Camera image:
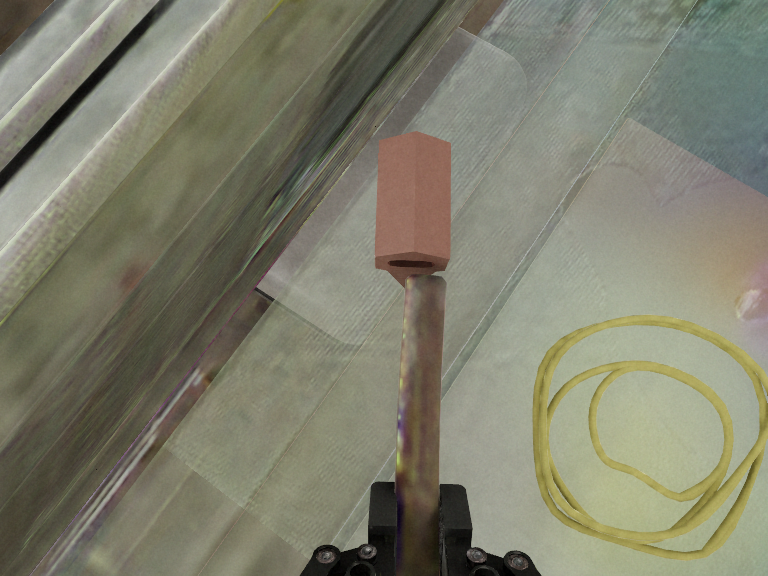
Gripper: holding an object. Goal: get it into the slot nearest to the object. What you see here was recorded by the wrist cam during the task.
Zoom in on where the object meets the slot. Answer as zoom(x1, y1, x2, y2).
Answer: zoom(320, 220, 510, 410)
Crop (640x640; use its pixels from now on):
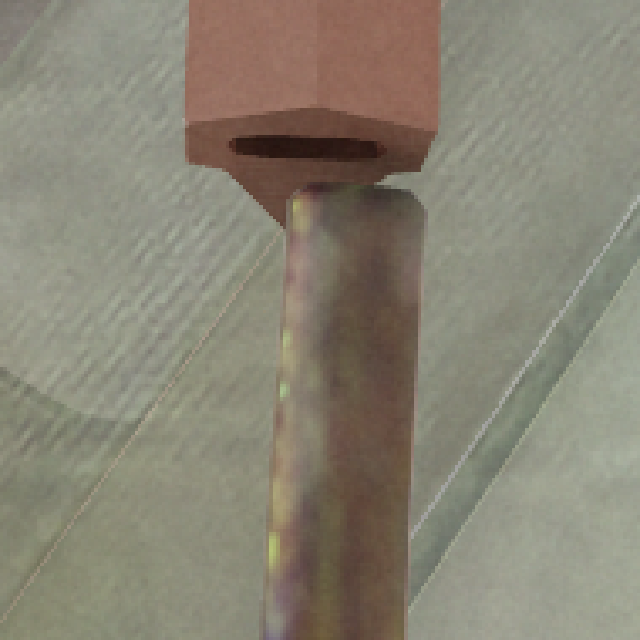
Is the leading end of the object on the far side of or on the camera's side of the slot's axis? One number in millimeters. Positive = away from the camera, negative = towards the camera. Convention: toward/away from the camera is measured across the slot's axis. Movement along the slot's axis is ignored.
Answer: 1.5
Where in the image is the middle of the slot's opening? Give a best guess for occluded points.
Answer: (307, 148)
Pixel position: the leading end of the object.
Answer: (356, 188)
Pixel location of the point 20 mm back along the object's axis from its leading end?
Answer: (349, 401)
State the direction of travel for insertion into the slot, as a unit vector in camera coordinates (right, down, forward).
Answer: [0.03, -0.97, 0.24]
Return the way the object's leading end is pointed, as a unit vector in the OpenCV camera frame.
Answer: [0.04, -0.98, 0.20]
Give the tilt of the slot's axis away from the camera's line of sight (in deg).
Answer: 74
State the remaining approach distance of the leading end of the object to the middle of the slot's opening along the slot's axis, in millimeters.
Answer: 3.4 mm
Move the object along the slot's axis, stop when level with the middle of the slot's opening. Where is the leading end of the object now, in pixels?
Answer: (356, 153)
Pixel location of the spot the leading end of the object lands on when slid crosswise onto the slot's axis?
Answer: (306, 183)
